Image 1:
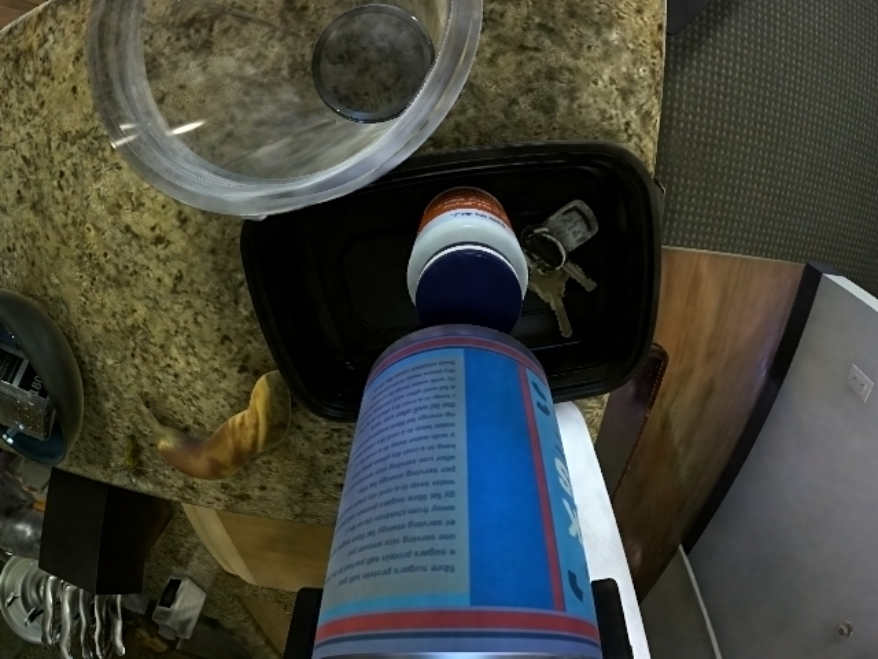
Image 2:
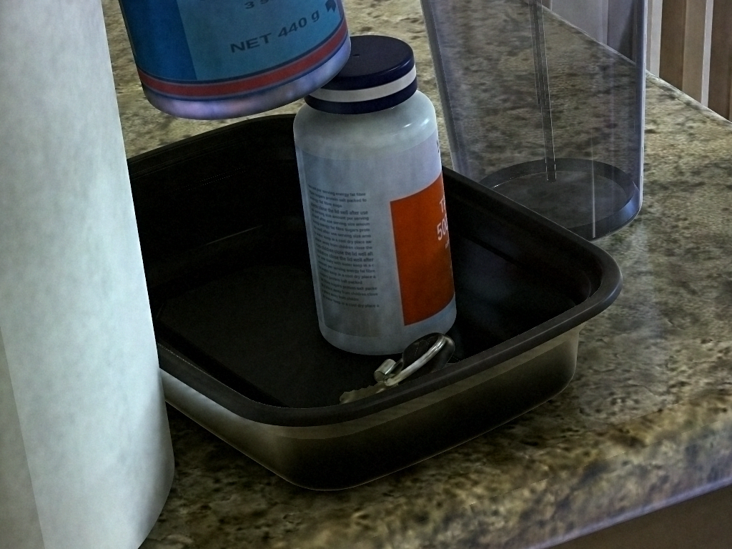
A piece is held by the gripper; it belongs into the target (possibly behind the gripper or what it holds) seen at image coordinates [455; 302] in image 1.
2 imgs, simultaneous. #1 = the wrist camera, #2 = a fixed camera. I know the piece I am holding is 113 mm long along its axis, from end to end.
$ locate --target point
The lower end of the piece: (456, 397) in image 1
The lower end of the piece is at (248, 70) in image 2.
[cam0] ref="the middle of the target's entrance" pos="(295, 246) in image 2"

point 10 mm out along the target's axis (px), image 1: (454, 310)
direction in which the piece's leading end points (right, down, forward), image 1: [0.02, -0.57, 0.82]
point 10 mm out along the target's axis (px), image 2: (291, 221)
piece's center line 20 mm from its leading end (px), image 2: (235, 18)
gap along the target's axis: 70.4 mm
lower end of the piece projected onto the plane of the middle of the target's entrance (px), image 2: (273, 255)
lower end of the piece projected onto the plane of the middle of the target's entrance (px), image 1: (457, 317)
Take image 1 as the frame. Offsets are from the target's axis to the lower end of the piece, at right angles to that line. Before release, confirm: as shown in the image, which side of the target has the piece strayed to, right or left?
Right
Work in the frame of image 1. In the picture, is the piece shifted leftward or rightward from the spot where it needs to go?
It's shifted rightward.
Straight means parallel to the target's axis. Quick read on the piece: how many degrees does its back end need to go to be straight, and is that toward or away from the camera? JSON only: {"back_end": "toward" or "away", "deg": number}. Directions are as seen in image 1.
{"back_end": "toward", "deg": 6.2}
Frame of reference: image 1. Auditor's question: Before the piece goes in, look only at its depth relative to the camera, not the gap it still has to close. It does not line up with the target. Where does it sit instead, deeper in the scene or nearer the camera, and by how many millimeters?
Deeper in the scene, 8.8 mm
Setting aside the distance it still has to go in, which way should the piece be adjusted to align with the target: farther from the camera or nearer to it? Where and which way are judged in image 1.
Nearer
